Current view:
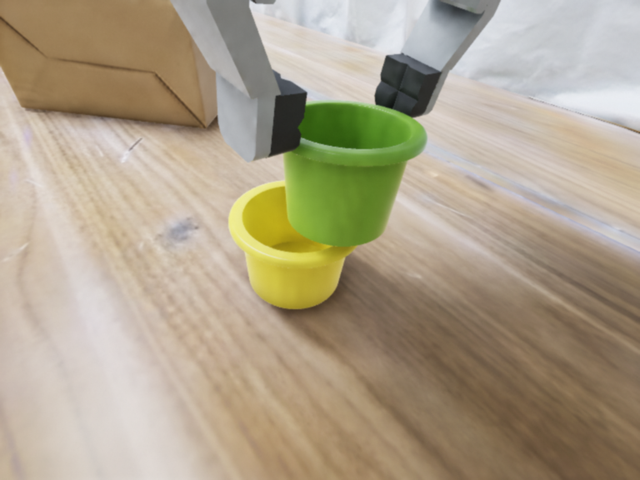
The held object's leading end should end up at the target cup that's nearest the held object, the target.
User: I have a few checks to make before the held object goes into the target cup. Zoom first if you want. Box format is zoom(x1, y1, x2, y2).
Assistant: zoom(230, 30, 580, 380)
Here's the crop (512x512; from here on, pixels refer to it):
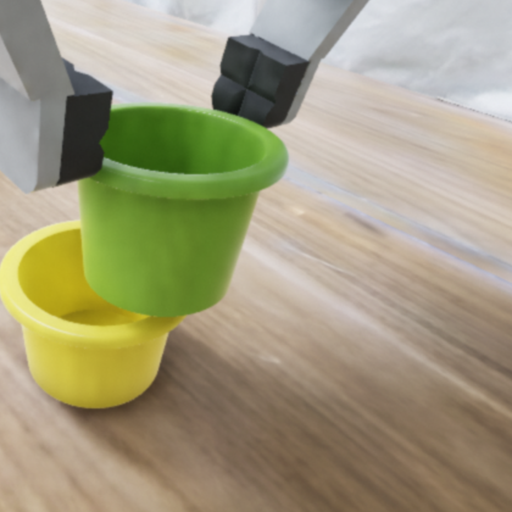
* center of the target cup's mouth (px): x=99, y=269
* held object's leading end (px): x=157, y=271
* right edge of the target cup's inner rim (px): x=178, y=277
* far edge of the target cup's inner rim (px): x=106, y=227
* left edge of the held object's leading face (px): x=84, y=265
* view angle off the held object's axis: 56°
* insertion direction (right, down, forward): [-0.09, 0.75, 0.66]
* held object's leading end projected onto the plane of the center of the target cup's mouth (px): x=155, y=282

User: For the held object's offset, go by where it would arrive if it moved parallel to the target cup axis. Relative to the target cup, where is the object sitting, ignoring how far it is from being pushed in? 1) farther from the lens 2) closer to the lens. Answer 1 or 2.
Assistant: 2

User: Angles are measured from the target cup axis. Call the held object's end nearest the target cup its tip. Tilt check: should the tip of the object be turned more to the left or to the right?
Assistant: left

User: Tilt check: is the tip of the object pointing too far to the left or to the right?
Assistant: right

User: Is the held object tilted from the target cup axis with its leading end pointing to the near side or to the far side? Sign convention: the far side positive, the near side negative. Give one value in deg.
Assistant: -3

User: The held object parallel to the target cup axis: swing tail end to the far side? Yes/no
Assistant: no
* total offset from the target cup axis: 16.2 mm
